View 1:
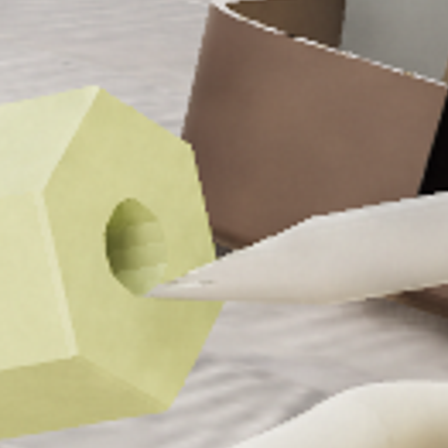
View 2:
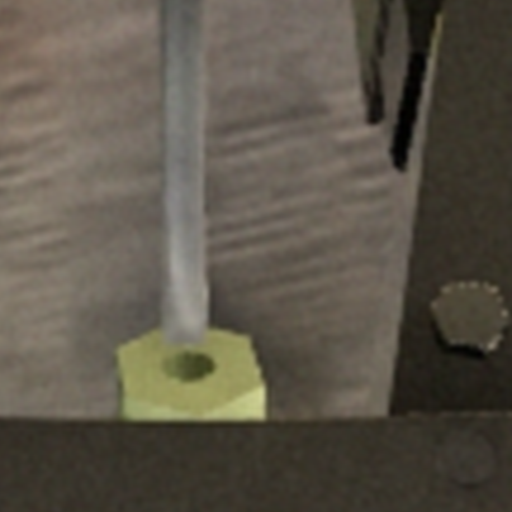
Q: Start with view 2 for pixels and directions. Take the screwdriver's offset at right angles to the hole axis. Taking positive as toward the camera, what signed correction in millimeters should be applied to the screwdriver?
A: +3.1 mm

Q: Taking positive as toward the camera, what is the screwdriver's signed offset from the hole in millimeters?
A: -3.1 mm
